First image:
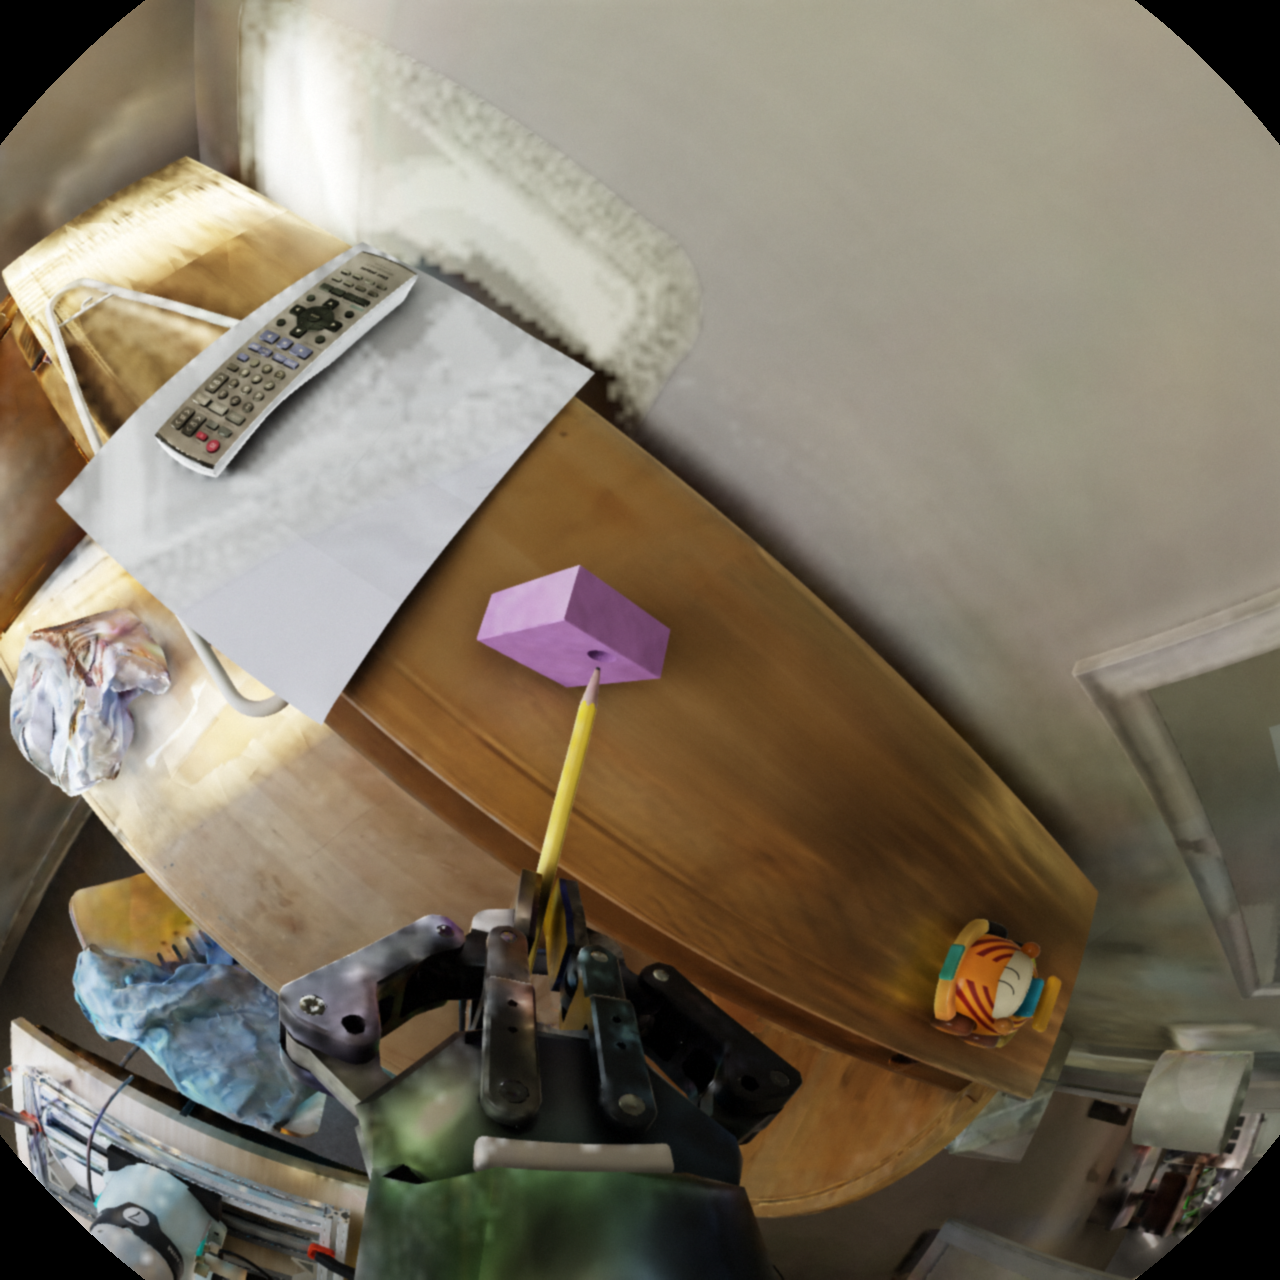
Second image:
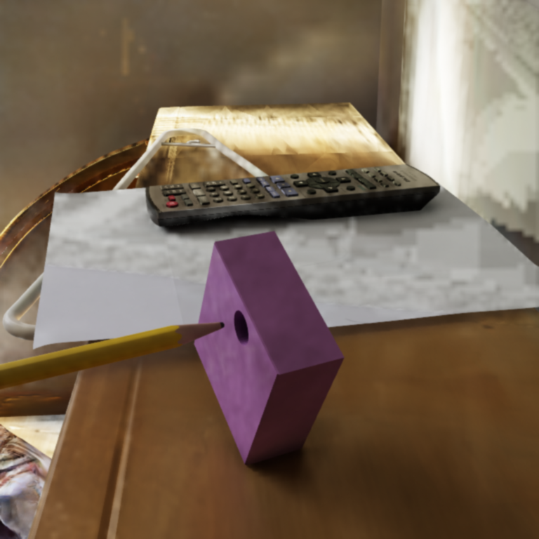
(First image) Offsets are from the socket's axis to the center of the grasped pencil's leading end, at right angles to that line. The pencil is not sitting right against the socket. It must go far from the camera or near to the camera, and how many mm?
Far from the camera, by 2 mm.
